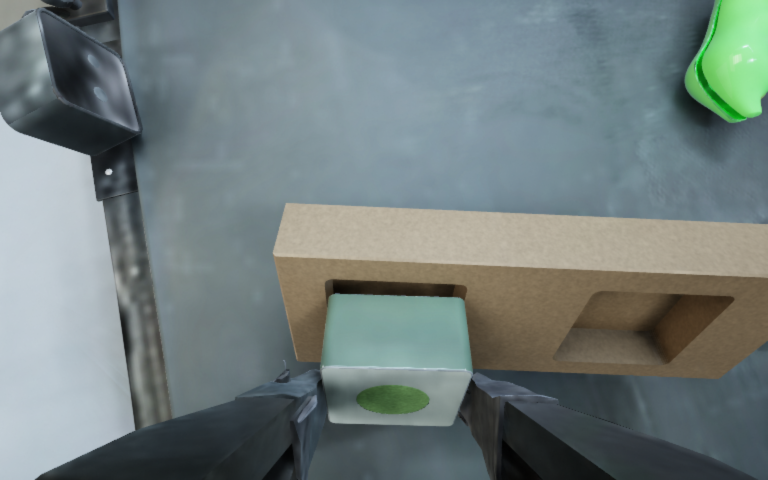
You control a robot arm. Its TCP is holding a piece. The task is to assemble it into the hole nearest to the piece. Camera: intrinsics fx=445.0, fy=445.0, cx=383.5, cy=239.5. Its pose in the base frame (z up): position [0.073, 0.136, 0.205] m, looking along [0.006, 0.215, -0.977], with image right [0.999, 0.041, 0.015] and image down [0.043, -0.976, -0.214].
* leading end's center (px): (393, 330)
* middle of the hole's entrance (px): (392, 321)
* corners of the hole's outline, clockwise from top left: (324, 278), (468, 285), (448, 356), (331, 351)
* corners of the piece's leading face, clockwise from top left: (328, 292), (465, 296), (447, 360), (335, 357)
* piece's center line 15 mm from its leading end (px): (393, 377)
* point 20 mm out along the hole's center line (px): (391, 386)
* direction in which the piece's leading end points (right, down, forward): [0.02, -0.74, 0.67]
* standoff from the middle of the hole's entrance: 0.6 mm
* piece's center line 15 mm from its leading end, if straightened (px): (393, 377)
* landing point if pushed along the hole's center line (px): (393, 328)

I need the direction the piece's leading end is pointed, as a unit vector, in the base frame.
[-0.01, 0.87, -0.49]

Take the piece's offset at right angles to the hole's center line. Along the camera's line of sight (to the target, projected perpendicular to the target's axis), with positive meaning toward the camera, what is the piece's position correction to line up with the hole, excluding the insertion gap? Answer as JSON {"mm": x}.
{"mm": 3.6}

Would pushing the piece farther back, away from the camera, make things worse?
Yes

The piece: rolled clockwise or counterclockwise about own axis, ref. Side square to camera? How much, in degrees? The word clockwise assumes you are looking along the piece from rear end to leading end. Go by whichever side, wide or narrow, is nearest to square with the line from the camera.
2° clockwise

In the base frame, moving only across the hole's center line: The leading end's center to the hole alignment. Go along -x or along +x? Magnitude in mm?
0.5 mm -x

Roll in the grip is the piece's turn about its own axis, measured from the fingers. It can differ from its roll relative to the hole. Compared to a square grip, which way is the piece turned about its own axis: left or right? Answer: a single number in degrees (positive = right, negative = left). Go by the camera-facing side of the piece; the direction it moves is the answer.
1

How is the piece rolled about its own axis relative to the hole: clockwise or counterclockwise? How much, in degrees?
0°

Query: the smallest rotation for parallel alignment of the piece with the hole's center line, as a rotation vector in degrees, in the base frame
[-1, 0, 0]
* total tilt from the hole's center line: 1°
